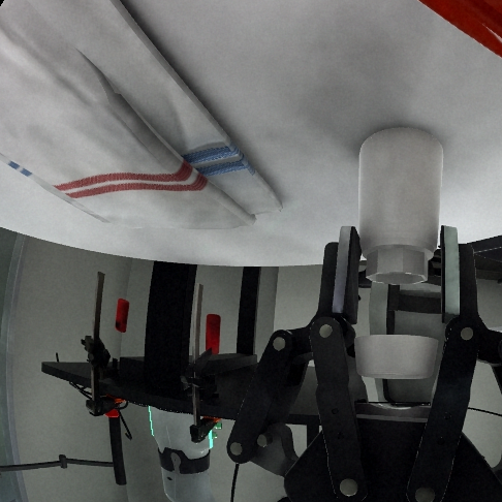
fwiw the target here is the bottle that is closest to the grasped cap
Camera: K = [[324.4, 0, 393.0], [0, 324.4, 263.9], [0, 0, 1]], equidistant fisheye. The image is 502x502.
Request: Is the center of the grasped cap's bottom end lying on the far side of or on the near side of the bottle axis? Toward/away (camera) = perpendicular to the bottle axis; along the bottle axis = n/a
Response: Near side
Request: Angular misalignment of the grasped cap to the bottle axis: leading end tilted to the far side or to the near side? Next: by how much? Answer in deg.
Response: Far side, 7 deg
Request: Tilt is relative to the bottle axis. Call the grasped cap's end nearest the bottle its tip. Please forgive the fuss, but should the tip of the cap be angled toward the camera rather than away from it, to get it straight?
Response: Yes
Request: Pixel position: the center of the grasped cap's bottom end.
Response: [396, 341]
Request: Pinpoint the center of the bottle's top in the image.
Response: [397, 278]
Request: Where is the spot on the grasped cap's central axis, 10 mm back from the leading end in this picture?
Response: [395, 367]
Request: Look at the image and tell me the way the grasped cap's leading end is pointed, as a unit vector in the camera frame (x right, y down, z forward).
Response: [0.03, -0.93, 0.37]
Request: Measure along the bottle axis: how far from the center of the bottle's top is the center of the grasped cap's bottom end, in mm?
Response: 28.3 mm
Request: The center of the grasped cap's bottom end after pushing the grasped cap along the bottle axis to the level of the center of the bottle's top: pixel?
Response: [397, 270]
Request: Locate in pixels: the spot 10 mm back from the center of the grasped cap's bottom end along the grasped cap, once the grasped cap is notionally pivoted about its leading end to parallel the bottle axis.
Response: [395, 367]
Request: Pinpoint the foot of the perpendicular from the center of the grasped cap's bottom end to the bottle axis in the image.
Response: [395, 342]
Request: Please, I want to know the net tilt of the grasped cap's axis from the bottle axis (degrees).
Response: 7 deg
